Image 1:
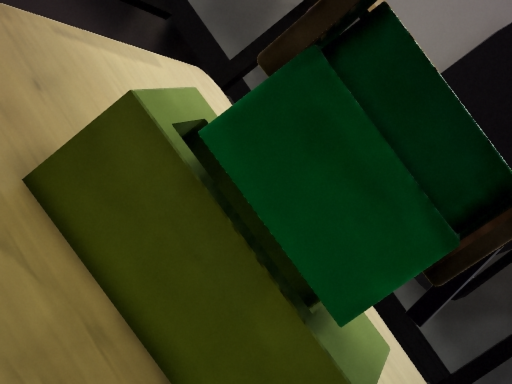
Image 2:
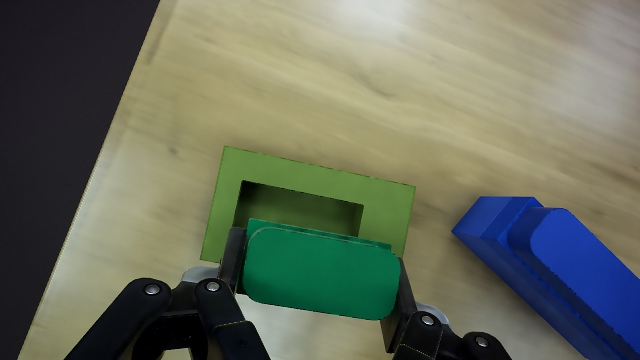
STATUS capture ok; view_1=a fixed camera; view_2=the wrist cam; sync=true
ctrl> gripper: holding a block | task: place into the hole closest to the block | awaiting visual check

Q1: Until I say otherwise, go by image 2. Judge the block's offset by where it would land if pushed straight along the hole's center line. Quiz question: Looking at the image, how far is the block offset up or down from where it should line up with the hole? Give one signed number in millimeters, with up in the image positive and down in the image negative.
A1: -17.1 mm

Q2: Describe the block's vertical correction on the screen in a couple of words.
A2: Move it up

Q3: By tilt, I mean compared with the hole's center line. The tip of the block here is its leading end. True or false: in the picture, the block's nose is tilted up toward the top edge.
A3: False

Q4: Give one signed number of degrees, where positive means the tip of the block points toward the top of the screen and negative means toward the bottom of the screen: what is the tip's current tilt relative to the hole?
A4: -2.1

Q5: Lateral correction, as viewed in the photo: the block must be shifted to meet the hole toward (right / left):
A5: Left
